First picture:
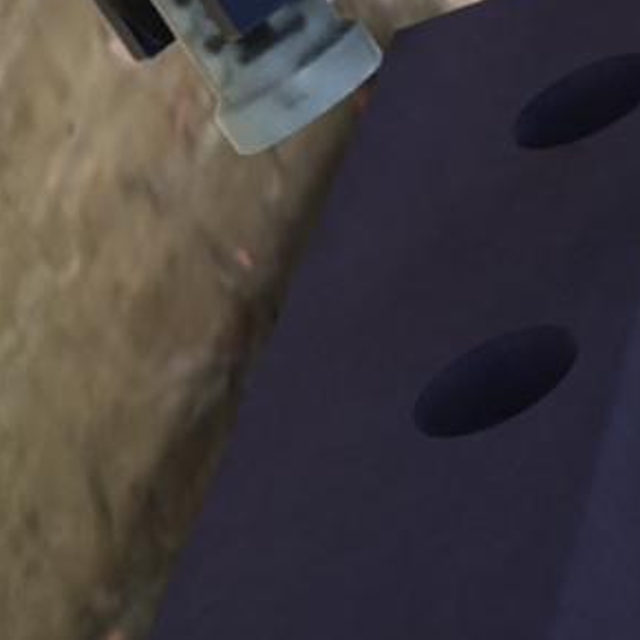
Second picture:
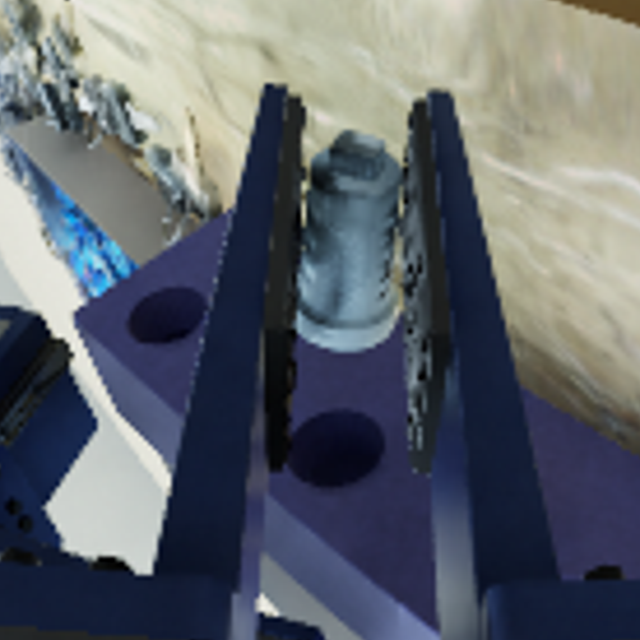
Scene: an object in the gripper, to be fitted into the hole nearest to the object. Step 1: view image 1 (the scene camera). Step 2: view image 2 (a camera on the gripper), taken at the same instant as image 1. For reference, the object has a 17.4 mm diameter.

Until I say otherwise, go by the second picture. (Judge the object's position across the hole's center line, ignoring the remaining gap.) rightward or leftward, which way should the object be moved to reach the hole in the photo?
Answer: leftward
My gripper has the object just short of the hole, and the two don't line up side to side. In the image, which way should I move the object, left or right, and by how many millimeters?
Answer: Left, 7.5 mm
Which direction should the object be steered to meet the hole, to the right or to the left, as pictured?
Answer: It should be steered to the left.
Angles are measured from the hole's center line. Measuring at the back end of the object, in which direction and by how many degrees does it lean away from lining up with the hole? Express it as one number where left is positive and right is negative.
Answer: -14°
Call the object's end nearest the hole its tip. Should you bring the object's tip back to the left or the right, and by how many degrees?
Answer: The right, 14°
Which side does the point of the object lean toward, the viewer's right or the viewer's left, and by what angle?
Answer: The viewer's left, 14°
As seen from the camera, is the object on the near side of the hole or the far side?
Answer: near
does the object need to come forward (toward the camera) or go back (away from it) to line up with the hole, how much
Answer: back, 1.7 mm
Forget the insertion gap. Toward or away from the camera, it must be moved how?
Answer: Away from the camera
